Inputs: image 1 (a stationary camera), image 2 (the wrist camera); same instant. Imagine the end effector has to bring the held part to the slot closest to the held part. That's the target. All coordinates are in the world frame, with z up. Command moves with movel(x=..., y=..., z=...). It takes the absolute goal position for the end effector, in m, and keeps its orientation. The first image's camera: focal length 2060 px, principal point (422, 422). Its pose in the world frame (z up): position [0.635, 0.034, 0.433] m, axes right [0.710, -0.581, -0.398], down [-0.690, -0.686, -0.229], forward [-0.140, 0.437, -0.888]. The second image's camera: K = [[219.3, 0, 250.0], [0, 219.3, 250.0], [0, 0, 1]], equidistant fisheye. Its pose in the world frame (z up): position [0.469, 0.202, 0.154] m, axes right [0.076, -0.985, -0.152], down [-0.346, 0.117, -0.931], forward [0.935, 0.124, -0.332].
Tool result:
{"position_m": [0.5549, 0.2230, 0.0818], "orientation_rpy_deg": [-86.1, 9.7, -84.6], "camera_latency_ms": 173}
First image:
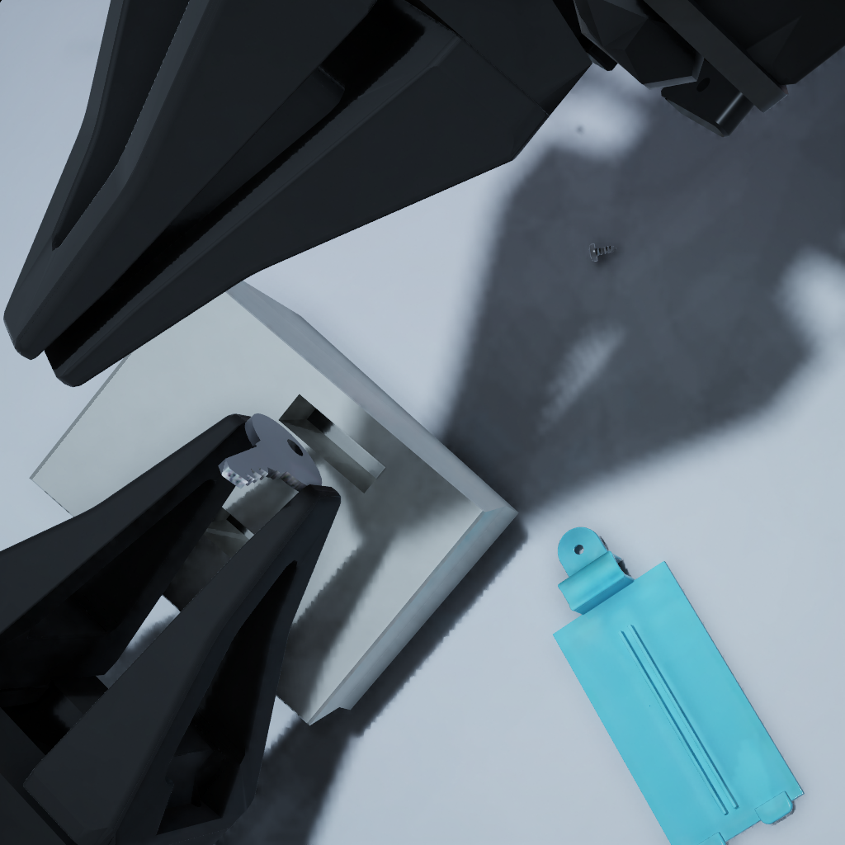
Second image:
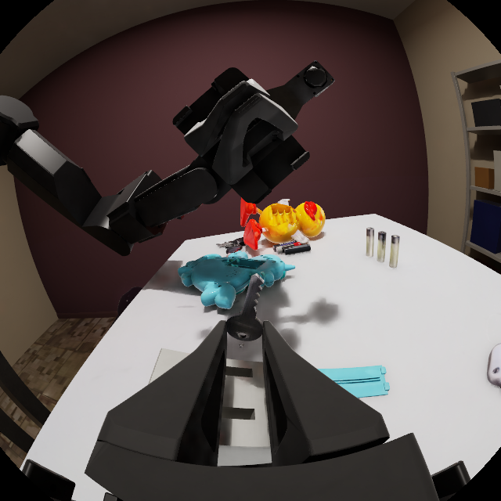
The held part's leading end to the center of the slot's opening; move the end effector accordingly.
movel(x=0.5551, y=0.2333, z=0.0535)
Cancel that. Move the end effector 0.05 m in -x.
movel(x=0.5049, y=0.2230, z=0.0818)
